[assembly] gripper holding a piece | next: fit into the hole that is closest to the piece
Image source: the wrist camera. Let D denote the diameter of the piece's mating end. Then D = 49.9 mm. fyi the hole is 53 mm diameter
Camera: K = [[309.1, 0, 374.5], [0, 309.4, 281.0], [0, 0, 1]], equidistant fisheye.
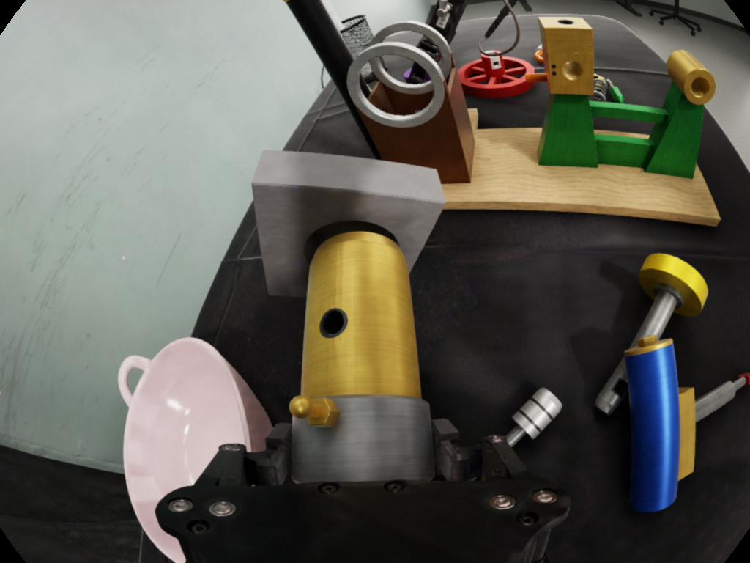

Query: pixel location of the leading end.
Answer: (358, 260)
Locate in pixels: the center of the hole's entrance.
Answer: (351, 253)
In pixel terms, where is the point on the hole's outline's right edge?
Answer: (399, 252)
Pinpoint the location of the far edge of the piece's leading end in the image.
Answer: (358, 284)
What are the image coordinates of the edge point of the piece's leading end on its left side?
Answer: (314, 261)
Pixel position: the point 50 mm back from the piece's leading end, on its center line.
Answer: (360, 352)
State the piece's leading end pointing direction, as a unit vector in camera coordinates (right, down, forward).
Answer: [-0.04, -0.84, 0.54]
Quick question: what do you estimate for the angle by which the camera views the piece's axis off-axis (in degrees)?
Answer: 53 degrees
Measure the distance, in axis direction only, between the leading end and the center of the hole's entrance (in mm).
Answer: 9 mm
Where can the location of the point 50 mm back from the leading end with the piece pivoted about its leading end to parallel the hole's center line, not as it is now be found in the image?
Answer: (361, 352)
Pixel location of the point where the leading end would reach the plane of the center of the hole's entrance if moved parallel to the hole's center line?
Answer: (358, 247)
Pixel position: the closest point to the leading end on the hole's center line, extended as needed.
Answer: (351, 266)
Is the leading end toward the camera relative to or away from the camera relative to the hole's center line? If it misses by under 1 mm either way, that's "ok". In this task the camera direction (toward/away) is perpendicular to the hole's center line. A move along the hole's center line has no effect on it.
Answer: Toward
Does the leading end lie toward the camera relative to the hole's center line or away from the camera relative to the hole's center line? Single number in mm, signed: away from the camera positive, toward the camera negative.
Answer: -5
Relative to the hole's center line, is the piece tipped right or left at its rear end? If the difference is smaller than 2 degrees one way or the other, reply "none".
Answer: none
